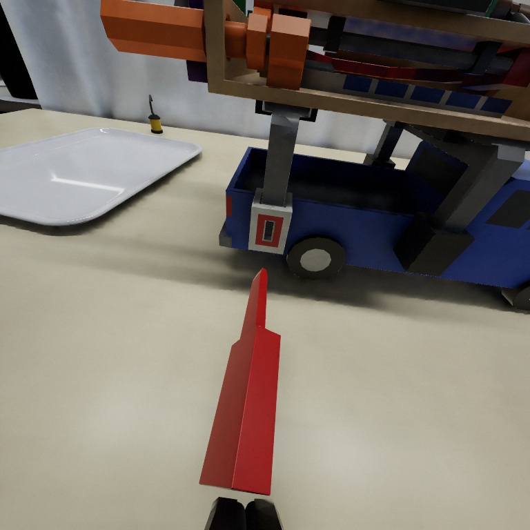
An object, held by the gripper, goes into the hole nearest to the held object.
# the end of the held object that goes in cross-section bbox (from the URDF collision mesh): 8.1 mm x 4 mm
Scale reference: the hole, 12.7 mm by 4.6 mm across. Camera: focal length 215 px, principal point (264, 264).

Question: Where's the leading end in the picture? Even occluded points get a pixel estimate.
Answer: (261, 271)
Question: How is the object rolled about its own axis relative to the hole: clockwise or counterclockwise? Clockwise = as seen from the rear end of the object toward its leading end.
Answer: Clockwise
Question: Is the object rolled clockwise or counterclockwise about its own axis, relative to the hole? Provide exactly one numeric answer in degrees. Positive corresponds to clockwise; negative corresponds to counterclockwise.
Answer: 26
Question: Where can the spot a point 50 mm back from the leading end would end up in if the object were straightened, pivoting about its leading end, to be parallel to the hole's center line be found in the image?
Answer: (242, 385)
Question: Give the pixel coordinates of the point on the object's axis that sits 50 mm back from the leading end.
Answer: (240, 385)
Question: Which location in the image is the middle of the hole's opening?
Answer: (268, 231)
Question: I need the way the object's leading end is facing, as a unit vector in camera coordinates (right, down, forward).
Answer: [0.11, -0.67, 0.73]
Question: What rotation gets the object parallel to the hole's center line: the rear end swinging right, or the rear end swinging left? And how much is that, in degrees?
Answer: Right, 1°
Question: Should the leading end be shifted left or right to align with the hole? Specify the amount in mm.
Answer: Right, 0.4 mm
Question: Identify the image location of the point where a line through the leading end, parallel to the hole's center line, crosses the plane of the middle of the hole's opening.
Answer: (267, 234)
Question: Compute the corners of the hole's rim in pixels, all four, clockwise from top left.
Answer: (265, 220), (274, 222), (271, 241), (263, 240)
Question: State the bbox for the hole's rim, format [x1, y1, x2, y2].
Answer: [263, 220, 274, 241]
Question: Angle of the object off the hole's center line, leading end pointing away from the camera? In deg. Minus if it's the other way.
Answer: 0
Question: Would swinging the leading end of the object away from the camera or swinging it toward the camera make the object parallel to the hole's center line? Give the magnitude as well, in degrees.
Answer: 0°
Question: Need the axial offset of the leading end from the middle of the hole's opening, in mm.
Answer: 31.5 mm
